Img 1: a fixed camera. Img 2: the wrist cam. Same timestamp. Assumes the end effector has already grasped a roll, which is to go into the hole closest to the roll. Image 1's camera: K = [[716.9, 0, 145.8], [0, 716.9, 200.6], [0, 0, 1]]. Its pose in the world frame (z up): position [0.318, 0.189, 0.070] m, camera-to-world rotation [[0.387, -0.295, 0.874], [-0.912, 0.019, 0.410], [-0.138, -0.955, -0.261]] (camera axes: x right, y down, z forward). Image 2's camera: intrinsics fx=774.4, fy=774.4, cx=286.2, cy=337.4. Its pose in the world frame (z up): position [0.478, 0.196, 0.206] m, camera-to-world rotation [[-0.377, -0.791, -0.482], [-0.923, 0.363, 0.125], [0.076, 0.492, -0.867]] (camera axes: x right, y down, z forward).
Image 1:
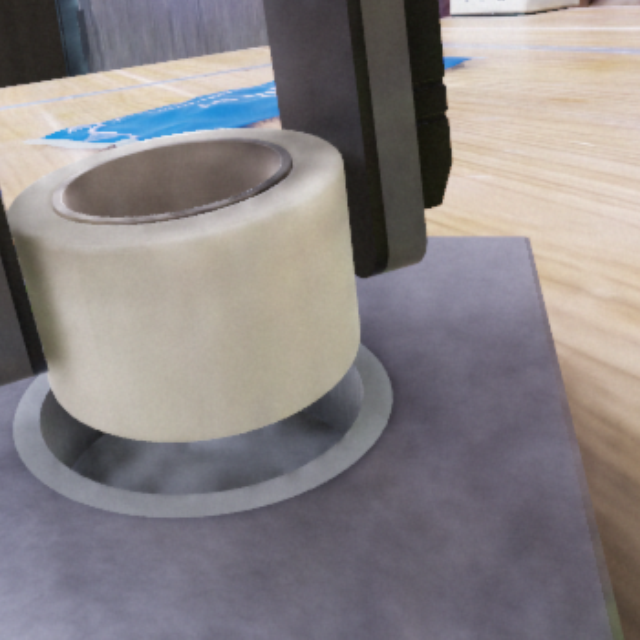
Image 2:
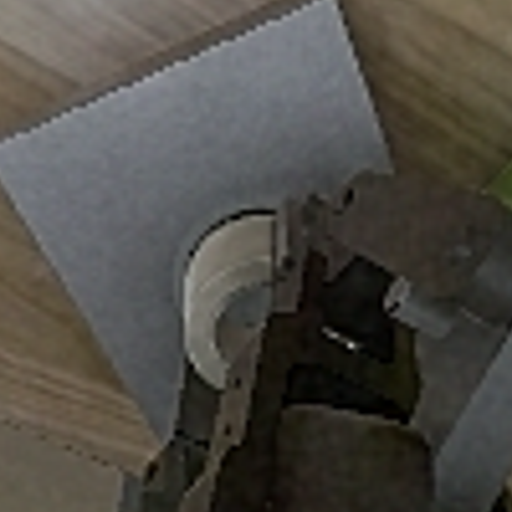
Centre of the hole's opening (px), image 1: [197, 388]
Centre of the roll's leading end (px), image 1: [200, 342]
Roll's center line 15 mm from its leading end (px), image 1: [181, 236]
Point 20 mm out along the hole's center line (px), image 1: [178, 242]
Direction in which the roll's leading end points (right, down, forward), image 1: [0.18, 0.93, 0.32]
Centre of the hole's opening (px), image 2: [264, 282]
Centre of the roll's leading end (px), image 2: [264, 284]
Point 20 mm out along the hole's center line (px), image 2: [268, 317]
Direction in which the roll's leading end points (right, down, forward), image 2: [-0.09, -0.56, 0.82]
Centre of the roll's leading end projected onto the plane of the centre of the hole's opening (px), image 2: [263, 275]
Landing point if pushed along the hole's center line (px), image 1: [205, 381]
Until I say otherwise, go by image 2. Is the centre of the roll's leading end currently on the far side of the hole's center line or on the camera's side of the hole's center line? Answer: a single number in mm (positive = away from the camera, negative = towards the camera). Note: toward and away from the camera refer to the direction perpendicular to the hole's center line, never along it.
-2
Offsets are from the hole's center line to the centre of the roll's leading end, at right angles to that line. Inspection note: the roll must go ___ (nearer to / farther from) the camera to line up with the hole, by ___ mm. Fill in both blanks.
Farther from, 2 mm
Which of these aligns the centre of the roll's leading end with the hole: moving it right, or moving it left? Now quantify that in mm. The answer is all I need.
0 mm
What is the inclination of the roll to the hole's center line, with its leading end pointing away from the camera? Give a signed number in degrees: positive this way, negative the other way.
-4.7
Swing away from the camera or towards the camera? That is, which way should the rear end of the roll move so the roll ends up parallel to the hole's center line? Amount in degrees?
4.7° towards
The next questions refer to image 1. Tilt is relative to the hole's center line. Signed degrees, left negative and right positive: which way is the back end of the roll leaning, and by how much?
-2.7°
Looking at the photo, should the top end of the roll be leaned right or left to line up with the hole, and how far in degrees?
Right, 2.7°
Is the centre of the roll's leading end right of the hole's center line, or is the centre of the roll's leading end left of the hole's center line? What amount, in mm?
1 mm right
